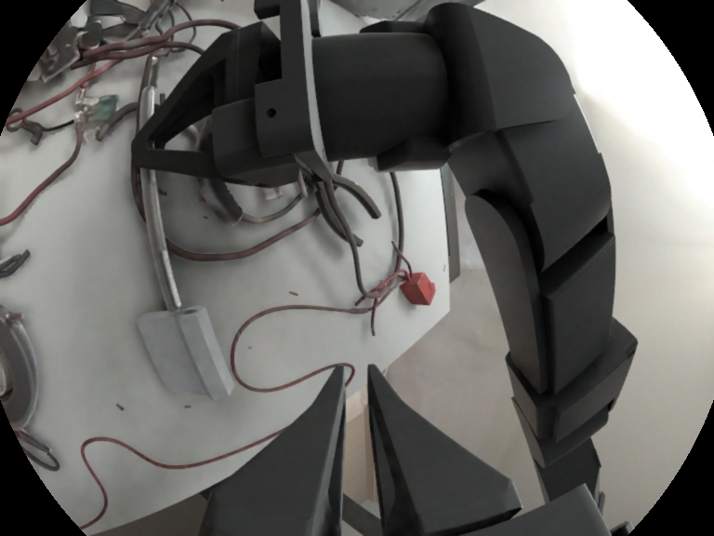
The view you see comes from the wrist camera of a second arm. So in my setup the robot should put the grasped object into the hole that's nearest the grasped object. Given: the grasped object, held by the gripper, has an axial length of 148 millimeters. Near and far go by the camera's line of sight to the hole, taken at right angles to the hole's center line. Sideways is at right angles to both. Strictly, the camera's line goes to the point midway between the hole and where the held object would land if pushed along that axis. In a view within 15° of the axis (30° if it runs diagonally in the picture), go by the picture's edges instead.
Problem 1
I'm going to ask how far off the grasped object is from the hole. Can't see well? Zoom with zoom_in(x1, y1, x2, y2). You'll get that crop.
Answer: zoom_in(130, 220, 230, 320)
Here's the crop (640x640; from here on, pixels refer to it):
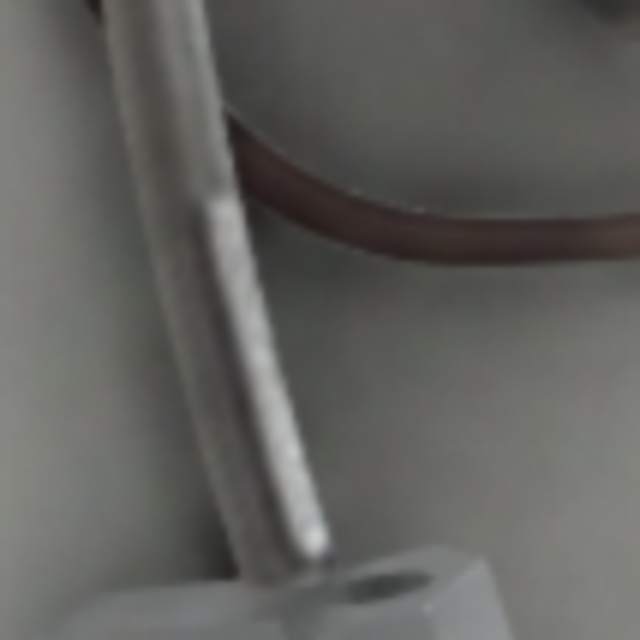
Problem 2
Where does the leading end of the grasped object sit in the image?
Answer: (295, 595)
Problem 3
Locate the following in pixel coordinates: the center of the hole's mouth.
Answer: (376, 587)
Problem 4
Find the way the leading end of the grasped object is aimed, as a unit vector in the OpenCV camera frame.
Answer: [0.12, 0.96, 0.25]
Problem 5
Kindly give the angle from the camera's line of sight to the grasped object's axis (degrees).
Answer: 74.5
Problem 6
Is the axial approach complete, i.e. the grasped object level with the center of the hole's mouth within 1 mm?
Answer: Yes
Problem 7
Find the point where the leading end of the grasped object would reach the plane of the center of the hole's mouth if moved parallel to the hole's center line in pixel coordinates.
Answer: (298, 603)
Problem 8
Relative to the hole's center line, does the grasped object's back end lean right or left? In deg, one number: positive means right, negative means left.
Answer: 0.6
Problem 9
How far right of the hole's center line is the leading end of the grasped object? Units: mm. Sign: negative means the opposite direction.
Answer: -7.2
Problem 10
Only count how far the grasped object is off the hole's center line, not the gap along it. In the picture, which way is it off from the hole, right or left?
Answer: left
